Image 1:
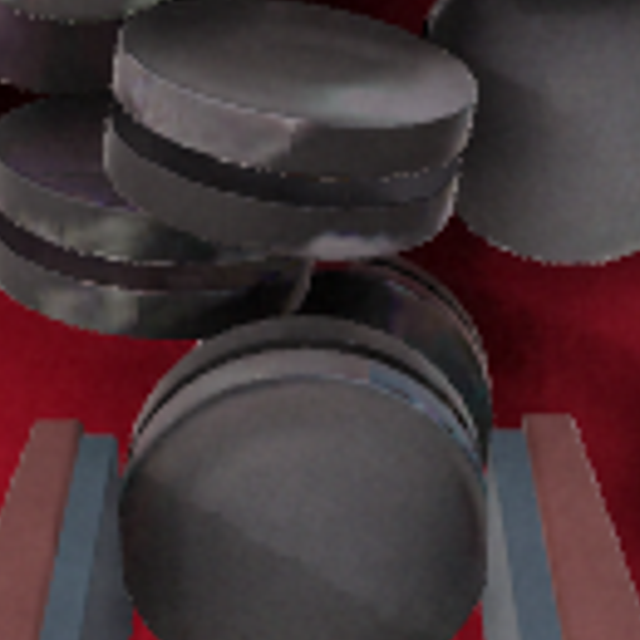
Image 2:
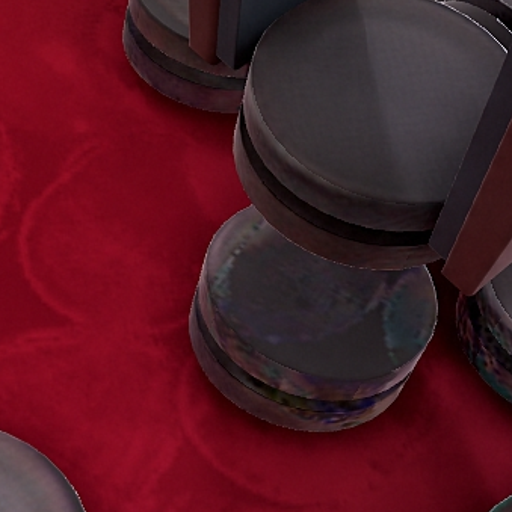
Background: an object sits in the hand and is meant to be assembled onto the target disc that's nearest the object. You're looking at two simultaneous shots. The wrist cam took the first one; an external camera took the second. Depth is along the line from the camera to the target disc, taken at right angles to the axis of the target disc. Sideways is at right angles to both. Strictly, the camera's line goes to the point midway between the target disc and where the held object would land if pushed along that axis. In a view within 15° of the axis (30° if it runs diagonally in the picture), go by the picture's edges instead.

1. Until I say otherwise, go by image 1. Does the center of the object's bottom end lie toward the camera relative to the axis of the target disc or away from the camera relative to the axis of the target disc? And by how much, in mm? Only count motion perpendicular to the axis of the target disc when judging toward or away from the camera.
toward, 1.3 mm

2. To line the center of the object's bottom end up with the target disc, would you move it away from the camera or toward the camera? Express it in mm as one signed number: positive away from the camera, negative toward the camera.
1.3

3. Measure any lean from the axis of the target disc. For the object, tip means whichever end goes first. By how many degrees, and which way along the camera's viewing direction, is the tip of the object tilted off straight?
6° toward the camera

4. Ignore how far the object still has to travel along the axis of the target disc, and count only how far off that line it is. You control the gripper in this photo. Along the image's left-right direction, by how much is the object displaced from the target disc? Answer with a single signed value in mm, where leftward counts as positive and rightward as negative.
+2.3 mm

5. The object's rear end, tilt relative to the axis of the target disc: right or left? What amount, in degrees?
right, 4 degrees

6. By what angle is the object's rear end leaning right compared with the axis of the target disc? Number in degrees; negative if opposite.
4
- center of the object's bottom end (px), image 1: (304, 478)
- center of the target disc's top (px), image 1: (335, 425)
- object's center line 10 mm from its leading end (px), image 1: (304, 530)
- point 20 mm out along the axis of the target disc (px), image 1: (326, 494)
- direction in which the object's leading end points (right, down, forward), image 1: [-0.06, -0.44, 0.90]
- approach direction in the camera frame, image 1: [0.00, -0.33, 0.94]
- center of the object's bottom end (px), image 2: (363, 161)
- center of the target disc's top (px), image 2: (322, 281)
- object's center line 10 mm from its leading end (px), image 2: (386, 106)
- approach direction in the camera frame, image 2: [-0.15, 0.56, 0.82]
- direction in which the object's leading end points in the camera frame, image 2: [-0.09, 0.46, 0.88]
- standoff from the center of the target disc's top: 20.0 mm
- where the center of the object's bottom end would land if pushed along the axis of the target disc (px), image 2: (320, 267)
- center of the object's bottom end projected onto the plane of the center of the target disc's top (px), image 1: (315, 410)
